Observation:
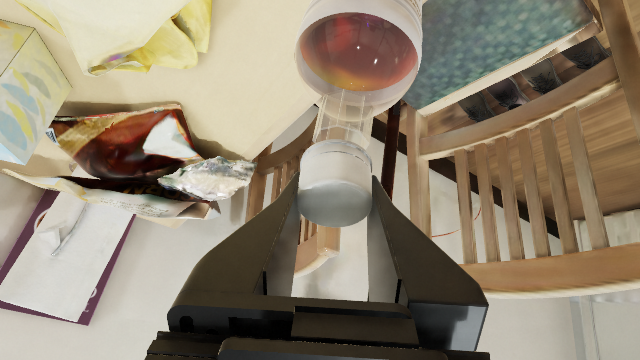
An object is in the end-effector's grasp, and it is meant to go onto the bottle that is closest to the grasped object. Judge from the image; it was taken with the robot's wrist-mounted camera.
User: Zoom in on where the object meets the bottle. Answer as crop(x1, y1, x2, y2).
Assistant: crop(280, 90, 430, 240)
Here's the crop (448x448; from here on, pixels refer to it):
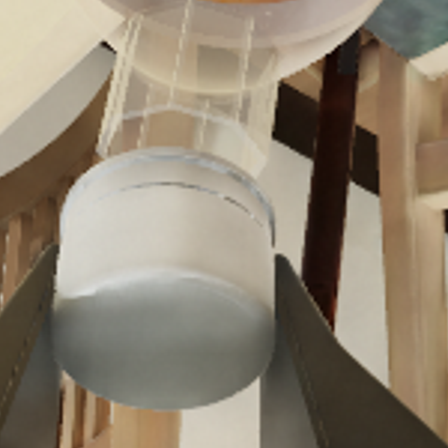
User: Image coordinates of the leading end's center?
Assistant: [167, 226]
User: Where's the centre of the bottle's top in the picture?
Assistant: [180, 157]
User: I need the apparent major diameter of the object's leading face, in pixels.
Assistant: 215 px
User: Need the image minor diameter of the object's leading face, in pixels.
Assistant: 150 px
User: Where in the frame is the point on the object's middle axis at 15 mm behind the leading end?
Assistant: [165, 302]
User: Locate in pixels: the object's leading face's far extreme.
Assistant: [157, 295]
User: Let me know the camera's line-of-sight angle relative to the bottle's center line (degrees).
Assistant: 57 degrees
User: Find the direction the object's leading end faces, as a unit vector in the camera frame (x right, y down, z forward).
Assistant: [0.05, -0.74, 0.67]
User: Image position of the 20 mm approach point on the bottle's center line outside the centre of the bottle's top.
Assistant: [159, 273]
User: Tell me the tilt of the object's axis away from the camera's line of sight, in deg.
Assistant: 46 degrees
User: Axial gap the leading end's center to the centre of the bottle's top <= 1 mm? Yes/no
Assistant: No
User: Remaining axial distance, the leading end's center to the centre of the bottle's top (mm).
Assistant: 10.3 mm
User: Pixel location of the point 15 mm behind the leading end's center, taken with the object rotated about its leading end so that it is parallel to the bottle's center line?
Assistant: [151, 316]
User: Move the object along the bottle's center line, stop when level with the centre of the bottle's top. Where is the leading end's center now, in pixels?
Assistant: [178, 168]
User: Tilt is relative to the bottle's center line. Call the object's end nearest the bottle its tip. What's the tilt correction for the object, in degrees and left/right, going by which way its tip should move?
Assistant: 6° right
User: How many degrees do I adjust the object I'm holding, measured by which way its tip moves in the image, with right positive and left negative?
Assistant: 6°
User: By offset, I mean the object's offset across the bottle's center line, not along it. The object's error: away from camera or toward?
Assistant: Away from the camera.
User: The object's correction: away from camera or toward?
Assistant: Toward the camera.
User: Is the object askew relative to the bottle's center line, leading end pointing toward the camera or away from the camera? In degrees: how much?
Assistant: Away, 15 degrees
